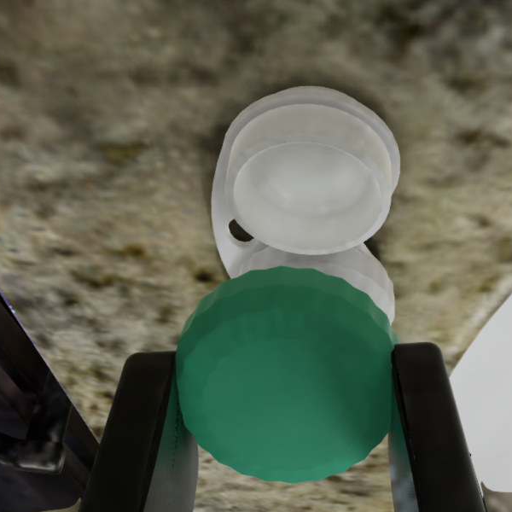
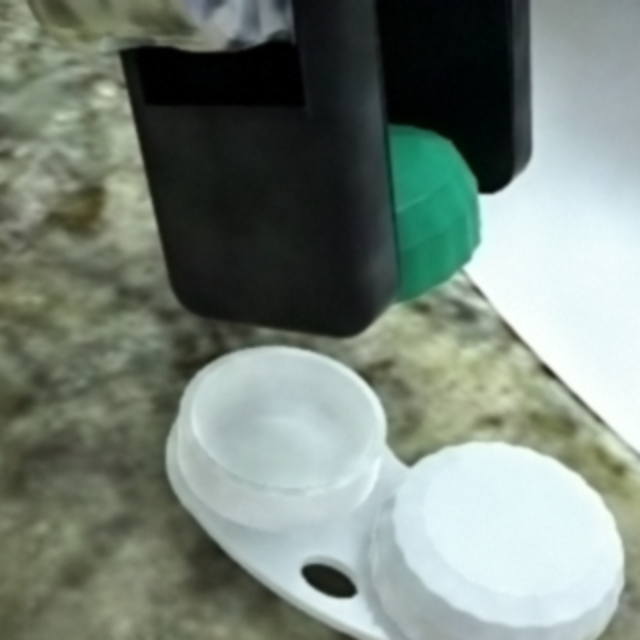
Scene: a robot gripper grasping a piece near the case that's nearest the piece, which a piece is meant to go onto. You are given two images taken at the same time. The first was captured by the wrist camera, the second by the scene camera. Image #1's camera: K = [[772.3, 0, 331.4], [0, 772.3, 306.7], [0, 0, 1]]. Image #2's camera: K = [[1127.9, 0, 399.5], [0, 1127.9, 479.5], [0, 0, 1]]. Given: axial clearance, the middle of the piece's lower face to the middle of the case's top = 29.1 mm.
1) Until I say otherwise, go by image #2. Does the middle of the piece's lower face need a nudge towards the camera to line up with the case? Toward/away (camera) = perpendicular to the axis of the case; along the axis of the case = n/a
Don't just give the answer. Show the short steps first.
Image #2: leading end at [338, 252], case at [284, 416]
Image #1: leading end at [290, 364], case at [307, 200]
Let g be the gap along the axis, d the offset away from image #2's camera, and s the offset to the right in image #2
s ≈ 3.3 mm
In image #2 it looks 18.6 mm out along the axis: 0.7 g + 0.72 d - 0.01 s = 18.6
In image #1 it looks 23.3 mm out along the axis: 0.7 g - 0.38 d + 0.6 s = 23.3
Solving: g = 29.1 mm, d = -2.4 mm
Answer: no
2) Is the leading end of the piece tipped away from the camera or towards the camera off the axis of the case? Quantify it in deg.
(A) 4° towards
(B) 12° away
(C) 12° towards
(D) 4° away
C
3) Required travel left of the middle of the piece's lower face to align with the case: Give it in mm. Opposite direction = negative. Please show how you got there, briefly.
Leading end at [338, 252], case at [284, 416]
Gap along the axis ≈ 29.1 mm
Pushed straight on, it lands at [308, 432]
Its miss has a component of 26.0 px right
Scale that way ≈ 7.77 px/mm
Offset = 26.0 / 7.77 = 3.3 mm
Answer: 3.3
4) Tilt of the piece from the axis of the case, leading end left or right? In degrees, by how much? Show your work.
Leading end at [338, 252]
10 mm back along its center line: [320, 165]
If it were straight, that would be at [350, 175]
The difference has a component of 31.6 px left
At about 9.68 px/mm, that's 31.6 / 9.68 = 3.3 mm
Its back end leans asin(3.3 / 10) = 19° that way, so its leading end points right
Answer: right, 19°
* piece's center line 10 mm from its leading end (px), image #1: [284, 407]
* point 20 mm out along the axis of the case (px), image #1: [297, 297]
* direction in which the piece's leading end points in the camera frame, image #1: [0.02, -0.50, 0.87]
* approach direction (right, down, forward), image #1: [0.05, -0.79, 0.61]
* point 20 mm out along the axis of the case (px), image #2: [301, 297]
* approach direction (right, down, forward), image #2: [-0.17, 0.65, 0.74]
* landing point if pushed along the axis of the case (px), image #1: [304, 217]
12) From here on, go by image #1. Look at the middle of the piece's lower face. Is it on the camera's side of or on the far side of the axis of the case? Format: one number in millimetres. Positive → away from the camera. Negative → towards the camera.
4.1
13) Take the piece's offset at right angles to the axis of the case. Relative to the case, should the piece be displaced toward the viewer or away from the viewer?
Toward the viewer
